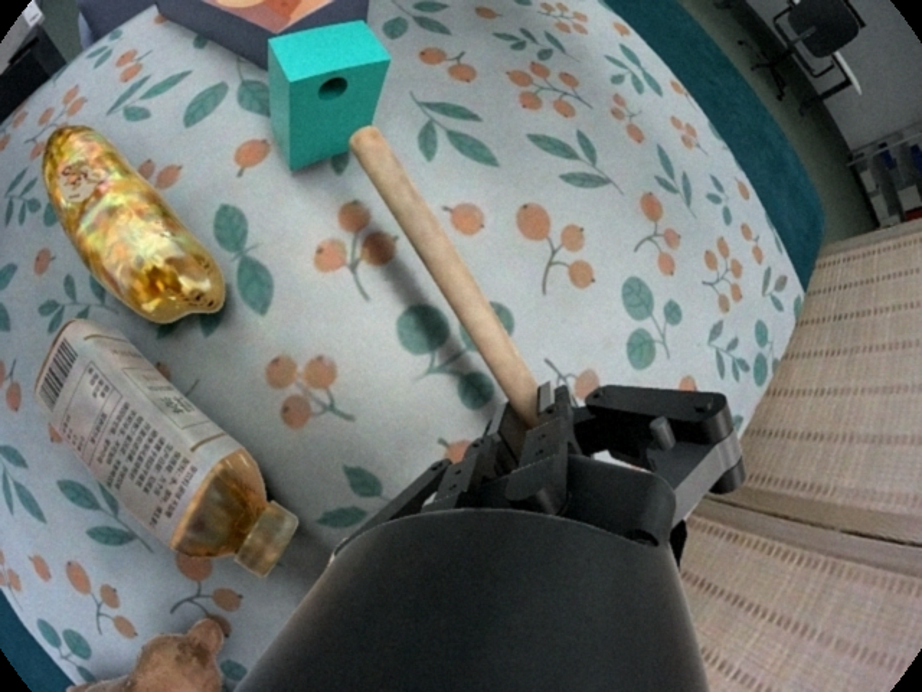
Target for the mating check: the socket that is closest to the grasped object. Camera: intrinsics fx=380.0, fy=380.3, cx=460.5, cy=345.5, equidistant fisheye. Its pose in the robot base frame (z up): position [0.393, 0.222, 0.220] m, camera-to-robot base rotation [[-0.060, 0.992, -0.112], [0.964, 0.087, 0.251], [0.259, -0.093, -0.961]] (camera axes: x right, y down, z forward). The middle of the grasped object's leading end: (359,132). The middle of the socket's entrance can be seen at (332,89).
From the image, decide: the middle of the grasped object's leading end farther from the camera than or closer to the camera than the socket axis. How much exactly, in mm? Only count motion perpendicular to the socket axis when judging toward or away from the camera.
Closer, 2 mm

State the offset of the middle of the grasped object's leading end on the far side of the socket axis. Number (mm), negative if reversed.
-2

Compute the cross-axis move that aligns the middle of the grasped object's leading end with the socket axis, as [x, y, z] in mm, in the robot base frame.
[0.0, 0.1, -2.1]

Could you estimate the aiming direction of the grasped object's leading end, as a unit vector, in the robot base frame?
[-0.78, -0.62, 0.10]

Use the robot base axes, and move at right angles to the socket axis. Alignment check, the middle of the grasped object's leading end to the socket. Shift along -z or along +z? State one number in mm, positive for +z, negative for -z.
-2

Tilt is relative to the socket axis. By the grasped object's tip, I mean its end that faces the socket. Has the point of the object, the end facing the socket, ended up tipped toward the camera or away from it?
Toward the camera

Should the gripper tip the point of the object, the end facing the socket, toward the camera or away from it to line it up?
Away from it

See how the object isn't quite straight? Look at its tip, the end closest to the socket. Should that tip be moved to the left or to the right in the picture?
Right
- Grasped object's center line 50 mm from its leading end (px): (414,216)
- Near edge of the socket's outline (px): (327,80)
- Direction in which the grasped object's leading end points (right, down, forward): [-0.53, -0.83, -0.17]
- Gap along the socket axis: 35 mm
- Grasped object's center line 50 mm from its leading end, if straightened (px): (408,215)
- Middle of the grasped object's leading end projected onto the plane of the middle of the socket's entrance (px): (332,86)
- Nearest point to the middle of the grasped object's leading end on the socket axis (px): (359,134)
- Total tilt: 7.4 degrees
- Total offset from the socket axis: 2 mm
